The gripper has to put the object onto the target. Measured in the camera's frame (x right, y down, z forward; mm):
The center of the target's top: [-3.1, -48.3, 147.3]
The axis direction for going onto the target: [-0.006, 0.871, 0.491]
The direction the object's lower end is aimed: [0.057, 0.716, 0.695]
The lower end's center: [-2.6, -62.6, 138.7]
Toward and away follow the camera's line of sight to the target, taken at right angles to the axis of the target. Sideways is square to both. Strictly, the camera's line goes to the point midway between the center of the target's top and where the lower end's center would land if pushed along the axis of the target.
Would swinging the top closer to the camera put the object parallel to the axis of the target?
No
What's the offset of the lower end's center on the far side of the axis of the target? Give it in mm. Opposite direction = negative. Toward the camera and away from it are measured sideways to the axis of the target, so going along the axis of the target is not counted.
0
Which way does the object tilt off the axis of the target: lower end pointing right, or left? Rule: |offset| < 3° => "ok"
Right
